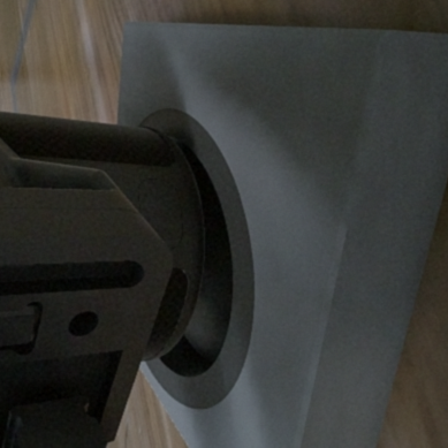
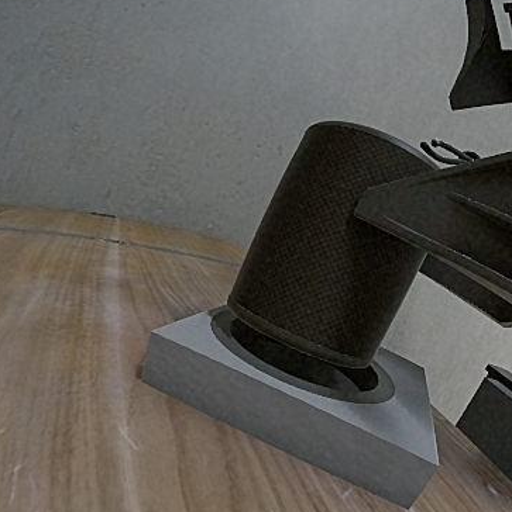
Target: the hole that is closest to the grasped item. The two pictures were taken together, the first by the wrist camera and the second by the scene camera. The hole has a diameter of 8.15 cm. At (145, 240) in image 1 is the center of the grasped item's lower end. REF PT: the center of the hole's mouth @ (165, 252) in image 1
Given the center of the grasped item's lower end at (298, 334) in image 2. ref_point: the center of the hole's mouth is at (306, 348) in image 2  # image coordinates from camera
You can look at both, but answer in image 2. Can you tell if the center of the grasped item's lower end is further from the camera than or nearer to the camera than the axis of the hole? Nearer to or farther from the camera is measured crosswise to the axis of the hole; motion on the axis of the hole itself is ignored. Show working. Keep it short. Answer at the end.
Image 2: leading end at (298, 334), hole at (306, 348)
Image 1: leading end at (145, 240), hole at (165, 252)
Let g be the gap along the axis, d the offset away from image 2's camera, and s the offset to the right in image 2
s ≈ -6.8 mm
In image 2 it looks 5.4 mm out along the axis: 0.95 g + 0.31 d + 0.01 s = 5.4
In image 1 it looks -5.1 mm across the axis (down is positive): -0.94 d + 0.33 s = -5.1
Solving: g = 4.8 mm, d = 3.0 mm
Answer: further
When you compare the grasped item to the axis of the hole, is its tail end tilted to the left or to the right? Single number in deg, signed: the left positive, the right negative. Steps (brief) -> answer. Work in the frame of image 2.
Leading end at (298, 334)
50 mm back along its center line: (339, 246)
If it were straight, that would be at (335, 244)
The difference has a component of 4.4 px to the right
At about 2.06 px/mm, that's 4.4 / 2.06 = 2.1 mm
Its tail end leans asin(2.1 / 50) = 2° that way, so its leading end points to the left
Answer: -2
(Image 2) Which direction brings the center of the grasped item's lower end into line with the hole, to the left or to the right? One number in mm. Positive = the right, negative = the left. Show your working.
Leading end at (298, 334), hole at (306, 348)
Gap along the axis ≈ 4.8 mm
Pushed straight in, it lands at (294, 342)
Its miss has a component of 13.2 px to the left
Scale that way ≈ 1.94 px/mm
Offset = 13.2 / 1.94 = 6.8 mm
Answer: 6.8
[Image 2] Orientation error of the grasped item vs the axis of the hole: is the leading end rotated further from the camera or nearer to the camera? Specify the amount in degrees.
nearer, 6°
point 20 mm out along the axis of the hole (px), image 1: (111, 258)
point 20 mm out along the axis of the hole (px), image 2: (321, 313)
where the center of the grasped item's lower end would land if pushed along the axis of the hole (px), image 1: (157, 239)
